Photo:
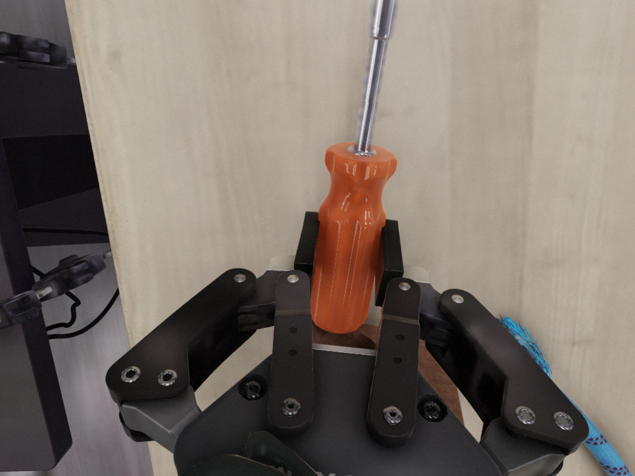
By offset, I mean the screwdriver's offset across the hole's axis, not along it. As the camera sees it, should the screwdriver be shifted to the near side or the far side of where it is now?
the near side
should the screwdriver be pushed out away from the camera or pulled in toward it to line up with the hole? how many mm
pulled in toward the camera, 17.0 mm
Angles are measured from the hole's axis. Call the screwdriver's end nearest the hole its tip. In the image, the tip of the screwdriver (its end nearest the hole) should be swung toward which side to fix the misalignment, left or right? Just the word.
left
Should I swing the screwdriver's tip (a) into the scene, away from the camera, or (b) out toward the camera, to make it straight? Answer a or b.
a
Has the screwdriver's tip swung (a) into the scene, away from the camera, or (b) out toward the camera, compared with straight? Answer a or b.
b
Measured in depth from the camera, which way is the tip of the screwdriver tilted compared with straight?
Toward the camera
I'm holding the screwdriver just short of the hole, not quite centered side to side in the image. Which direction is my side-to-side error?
Leftward.
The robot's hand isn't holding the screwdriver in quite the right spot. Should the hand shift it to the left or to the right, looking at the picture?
It should shift it to the right.
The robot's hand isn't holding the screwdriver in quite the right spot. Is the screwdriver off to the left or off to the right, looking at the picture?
It's off to the left.
